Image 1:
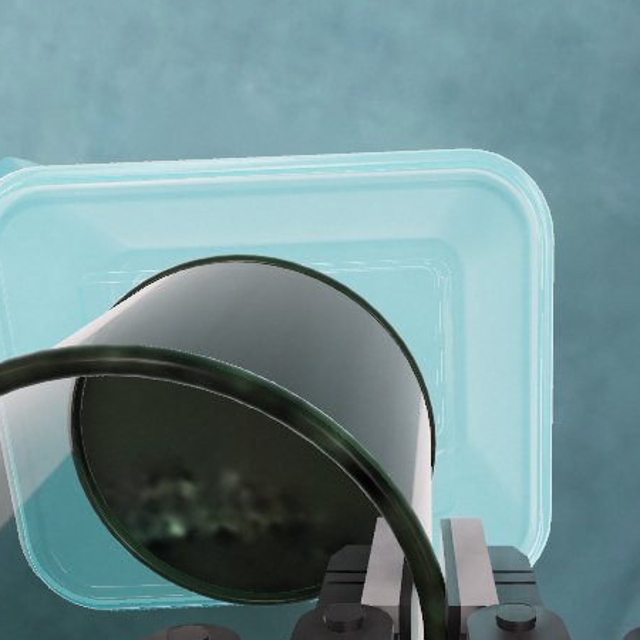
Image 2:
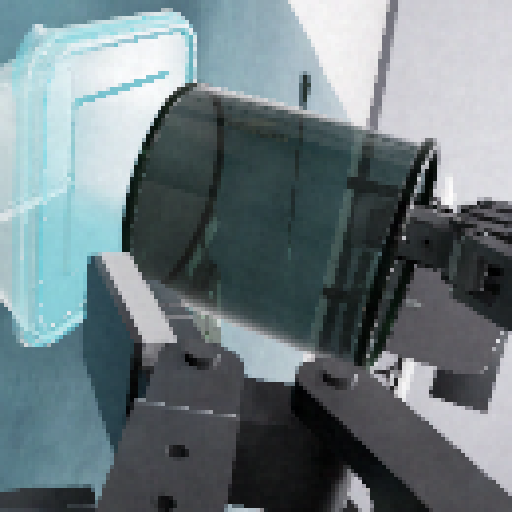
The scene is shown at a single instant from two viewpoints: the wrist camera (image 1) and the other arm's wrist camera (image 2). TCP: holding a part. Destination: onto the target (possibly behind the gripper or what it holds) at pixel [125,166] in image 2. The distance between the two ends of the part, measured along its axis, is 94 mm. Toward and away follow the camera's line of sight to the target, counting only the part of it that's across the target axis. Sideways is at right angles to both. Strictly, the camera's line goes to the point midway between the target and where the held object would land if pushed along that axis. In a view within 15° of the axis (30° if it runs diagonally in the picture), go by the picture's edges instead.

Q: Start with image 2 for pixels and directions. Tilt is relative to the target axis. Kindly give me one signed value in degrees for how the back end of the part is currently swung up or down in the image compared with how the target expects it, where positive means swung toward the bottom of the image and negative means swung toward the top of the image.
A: +4°
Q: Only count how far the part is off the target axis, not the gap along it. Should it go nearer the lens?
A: No
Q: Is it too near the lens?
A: Yes
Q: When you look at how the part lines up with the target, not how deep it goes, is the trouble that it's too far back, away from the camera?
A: No
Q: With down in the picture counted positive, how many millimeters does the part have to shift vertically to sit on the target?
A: -4.4 mm
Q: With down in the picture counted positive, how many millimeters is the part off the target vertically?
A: 4.4 mm
